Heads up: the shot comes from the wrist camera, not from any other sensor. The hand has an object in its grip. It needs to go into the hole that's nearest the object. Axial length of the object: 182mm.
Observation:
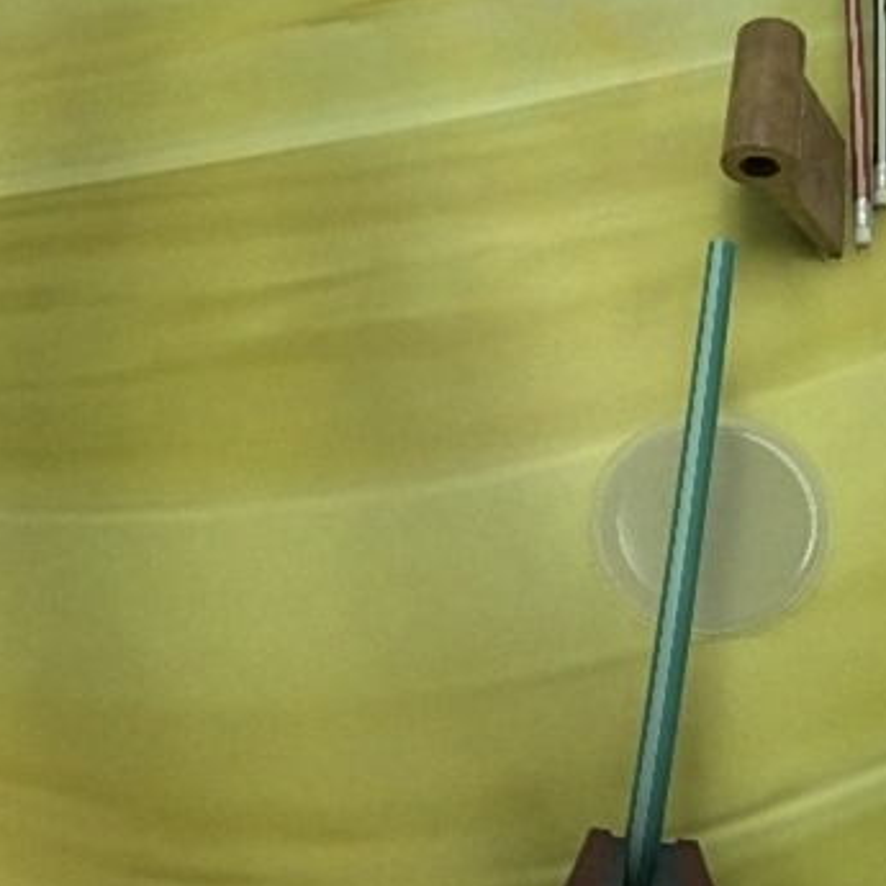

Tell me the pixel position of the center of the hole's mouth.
[759, 167]

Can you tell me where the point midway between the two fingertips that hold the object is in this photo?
[637, 878]

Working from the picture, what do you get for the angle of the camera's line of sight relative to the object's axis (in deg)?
59.8°

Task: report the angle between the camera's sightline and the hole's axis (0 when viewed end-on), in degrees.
56.9°

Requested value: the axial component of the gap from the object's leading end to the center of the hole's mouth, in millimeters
31.9 mm

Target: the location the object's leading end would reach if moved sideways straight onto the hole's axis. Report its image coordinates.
[749, 262]

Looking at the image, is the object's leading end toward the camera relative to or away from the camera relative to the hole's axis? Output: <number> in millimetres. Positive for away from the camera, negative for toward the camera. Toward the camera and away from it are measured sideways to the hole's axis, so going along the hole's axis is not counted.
-8.5

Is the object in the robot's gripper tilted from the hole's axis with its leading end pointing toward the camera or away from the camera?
away

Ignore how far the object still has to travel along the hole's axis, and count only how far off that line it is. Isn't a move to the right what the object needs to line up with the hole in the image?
Yes

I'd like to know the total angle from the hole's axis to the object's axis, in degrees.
3.0°
